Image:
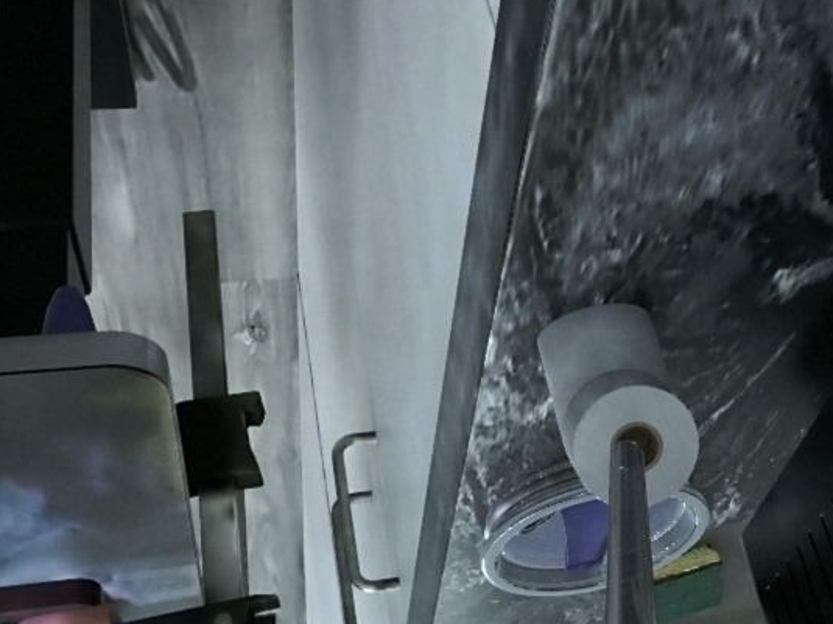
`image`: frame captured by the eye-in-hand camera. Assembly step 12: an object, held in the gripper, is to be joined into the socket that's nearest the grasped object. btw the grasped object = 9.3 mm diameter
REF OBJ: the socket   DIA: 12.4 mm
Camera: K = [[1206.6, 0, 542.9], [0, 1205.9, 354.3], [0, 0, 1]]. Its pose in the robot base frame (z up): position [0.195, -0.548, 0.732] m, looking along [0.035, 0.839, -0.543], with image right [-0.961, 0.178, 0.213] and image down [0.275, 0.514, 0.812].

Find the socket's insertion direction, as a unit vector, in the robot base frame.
[0.10, 0.68, -0.73]
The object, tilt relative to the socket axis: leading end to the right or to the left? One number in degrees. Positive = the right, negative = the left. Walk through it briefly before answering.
Leading end at (626, 456)
50 mm back along its center line: (628, 513)
If it were straight, that would be at (669, 519)
The difference has a component of 40.7 px to the left
At about 4.23 px/mm, that's 40.7 / 4.23 = 9.6 mm
Its tail end leans asin(9.6 / 50) = 11° that way, so its leading end points to the right
=> 11
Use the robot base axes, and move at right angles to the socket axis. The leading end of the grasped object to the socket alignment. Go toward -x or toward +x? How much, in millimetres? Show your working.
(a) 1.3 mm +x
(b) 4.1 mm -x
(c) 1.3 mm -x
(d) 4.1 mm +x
Move to the right ≈ 4.2 mm, along [-0.96, 0.27, 0.12]
Move toward the bottom of the picture ≈ -0.2 mm, along [0.28, 0.68, 0.68]
x: 4.2 × -0.96 + -0.2 × 0.28 = -4.1 mm
=> b
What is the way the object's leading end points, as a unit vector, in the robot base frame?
[-0.07, 0.74, -0.67]
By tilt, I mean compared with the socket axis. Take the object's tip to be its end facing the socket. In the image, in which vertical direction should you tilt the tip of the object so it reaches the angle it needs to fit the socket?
Up
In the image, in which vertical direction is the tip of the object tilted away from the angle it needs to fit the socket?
Down
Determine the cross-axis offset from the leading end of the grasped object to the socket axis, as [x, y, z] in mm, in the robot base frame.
[-4.1, 1.0, 0.4]
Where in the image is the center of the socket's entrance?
(636, 447)
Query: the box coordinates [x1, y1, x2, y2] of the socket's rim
[614, 426, 658, 469]
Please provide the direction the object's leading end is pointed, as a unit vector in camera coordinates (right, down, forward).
[0.06, -0.18, 0.98]
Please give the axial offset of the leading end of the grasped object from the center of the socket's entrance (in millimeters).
6.9
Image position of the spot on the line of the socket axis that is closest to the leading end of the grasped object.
(641, 455)
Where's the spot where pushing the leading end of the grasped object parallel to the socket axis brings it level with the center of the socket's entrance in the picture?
(621, 449)
